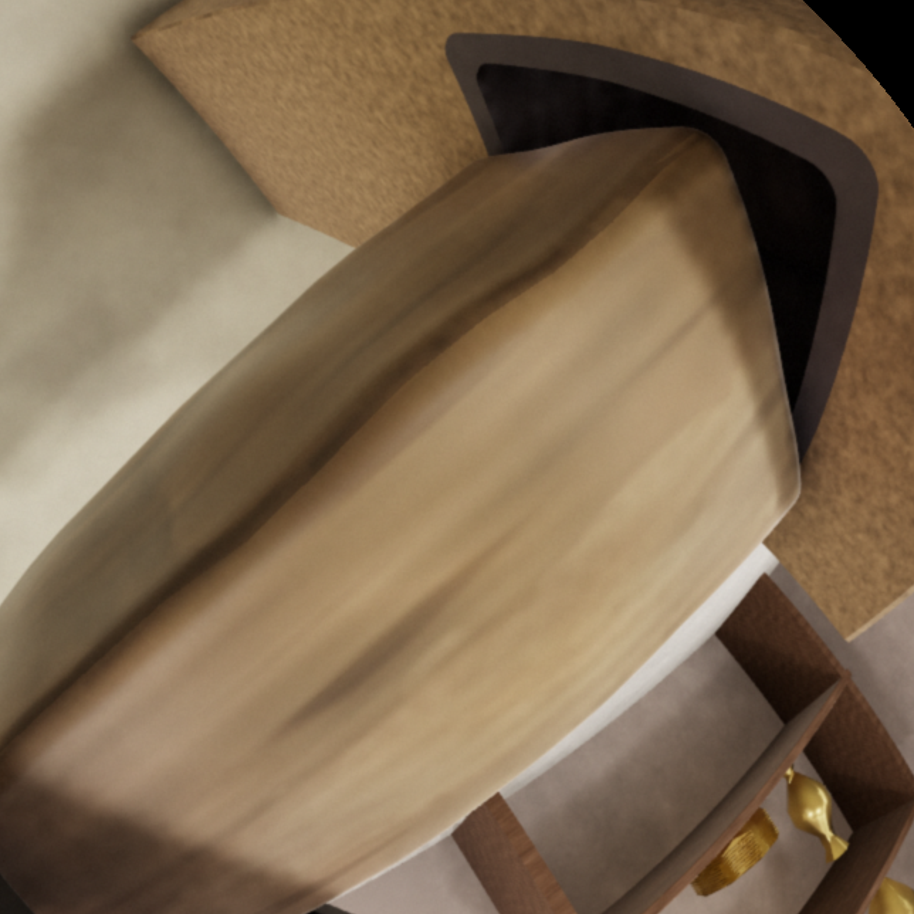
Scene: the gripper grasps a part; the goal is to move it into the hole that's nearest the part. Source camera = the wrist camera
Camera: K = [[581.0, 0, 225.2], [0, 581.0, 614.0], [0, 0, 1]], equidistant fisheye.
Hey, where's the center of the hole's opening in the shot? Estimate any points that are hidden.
[653, 275]
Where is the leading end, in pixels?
[658, 303]
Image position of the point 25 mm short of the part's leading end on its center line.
[486, 463]
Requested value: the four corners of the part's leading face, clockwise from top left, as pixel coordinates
[477, 149], [723, 119], [808, 499], [614, 401]
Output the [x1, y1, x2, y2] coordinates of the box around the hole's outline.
[465, 55, 847, 492]
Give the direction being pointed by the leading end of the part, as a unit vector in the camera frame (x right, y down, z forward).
[0.72, -0.64, -0.27]
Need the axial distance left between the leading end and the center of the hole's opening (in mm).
0.6 mm
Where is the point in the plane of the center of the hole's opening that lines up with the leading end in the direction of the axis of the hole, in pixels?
[661, 300]
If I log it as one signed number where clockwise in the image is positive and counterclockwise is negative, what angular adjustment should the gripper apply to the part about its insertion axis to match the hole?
23°
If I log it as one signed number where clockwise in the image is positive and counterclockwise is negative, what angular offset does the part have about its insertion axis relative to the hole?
-23°
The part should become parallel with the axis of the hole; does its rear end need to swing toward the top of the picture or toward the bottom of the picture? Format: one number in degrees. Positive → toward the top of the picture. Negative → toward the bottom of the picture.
0
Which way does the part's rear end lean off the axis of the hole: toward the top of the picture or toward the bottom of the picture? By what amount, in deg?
0 degrees
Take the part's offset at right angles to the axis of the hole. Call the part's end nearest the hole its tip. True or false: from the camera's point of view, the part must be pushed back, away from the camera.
False
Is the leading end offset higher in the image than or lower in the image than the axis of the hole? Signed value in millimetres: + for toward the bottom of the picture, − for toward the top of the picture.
+2.2
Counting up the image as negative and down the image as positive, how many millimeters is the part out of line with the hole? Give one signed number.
+2.2 mm
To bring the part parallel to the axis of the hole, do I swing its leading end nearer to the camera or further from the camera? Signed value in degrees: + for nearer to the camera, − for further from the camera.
0
